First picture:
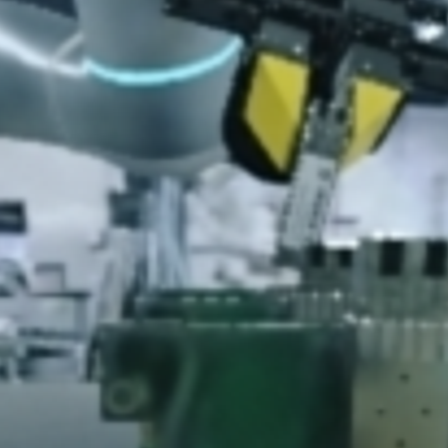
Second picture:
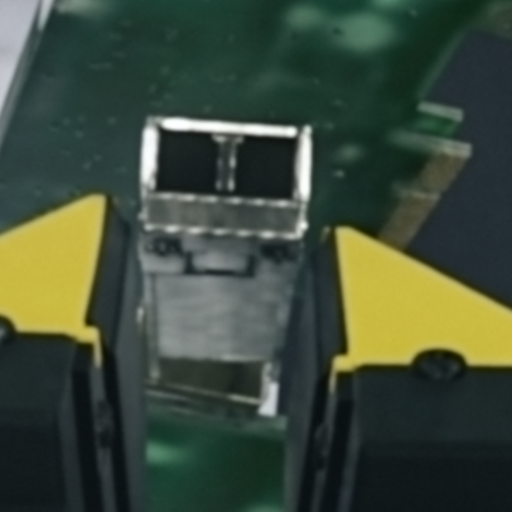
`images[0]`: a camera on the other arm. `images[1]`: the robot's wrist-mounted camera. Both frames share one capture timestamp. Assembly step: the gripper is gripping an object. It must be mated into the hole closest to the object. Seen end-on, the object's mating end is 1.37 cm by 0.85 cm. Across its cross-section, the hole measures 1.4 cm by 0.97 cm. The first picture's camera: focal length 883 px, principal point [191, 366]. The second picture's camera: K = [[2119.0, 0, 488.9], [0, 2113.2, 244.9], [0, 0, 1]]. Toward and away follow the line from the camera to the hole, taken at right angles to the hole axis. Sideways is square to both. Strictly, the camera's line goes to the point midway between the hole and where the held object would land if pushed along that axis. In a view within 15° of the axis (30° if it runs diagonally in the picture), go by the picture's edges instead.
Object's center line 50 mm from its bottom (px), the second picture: [224, 195]
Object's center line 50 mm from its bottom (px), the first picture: [326, 128]
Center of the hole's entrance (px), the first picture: [291, 284]
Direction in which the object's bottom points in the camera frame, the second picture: [-0.14, 0.30, 0.94]
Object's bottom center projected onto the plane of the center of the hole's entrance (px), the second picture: [205, 363]
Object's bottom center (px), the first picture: [290, 270]
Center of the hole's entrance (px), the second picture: [203, 350]
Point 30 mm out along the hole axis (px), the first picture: [295, 190]
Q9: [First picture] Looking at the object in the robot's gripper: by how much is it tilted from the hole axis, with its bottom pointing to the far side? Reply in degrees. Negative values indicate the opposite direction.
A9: -16
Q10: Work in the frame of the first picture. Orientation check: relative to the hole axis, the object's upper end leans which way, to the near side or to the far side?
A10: Far side
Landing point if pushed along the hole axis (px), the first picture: [289, 284]
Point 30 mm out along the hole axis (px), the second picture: [284, 214]
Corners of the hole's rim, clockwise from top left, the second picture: [144, 300], [267, 324], [261, 402], [135, 378]
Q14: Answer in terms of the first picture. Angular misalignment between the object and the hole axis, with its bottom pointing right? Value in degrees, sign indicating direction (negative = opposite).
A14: -12
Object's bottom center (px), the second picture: [216, 345]
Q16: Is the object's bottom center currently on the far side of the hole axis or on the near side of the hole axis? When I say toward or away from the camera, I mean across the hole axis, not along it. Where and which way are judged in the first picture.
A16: Far side
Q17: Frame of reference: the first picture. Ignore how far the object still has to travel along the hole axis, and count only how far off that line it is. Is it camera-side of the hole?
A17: No.
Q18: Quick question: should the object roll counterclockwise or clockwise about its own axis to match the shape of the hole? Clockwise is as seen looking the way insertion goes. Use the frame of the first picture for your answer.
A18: Clockwise
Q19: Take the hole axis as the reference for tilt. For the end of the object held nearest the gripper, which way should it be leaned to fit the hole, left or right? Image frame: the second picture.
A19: right
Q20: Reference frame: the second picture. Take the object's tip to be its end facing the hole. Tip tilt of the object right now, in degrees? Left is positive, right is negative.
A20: -7°
